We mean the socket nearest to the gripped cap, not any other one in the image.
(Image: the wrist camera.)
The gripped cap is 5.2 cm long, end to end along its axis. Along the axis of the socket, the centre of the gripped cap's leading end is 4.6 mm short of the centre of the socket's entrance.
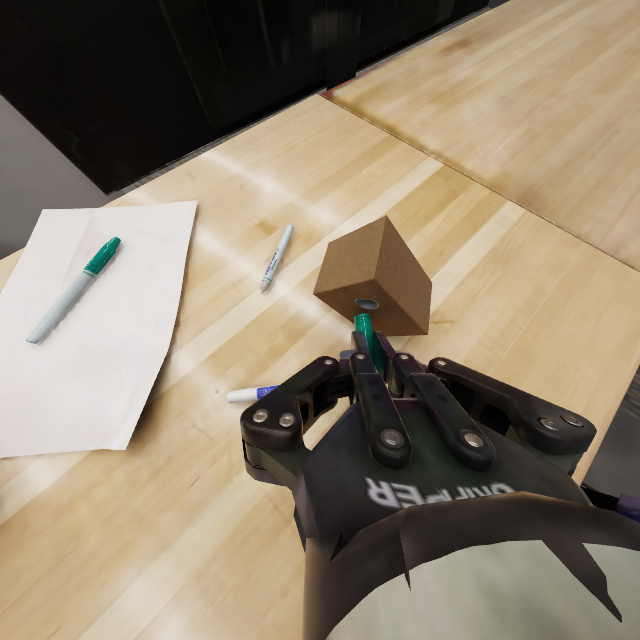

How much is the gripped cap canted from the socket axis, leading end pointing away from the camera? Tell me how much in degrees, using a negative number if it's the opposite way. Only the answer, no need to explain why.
2

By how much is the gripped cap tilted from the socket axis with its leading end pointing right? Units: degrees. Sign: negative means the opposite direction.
-16

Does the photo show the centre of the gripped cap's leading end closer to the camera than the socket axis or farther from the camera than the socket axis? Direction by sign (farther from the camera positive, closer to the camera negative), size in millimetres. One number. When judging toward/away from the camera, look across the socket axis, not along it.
14.3

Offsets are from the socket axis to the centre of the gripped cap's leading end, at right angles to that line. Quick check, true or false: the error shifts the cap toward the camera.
False

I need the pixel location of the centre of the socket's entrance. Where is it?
(366, 303)

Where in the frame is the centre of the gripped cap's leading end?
(362, 316)

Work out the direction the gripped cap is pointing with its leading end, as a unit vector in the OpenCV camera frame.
[-0.02, -0.91, 0.42]

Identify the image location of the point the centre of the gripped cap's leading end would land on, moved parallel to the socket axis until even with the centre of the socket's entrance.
(363, 311)

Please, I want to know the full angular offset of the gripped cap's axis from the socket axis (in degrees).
16
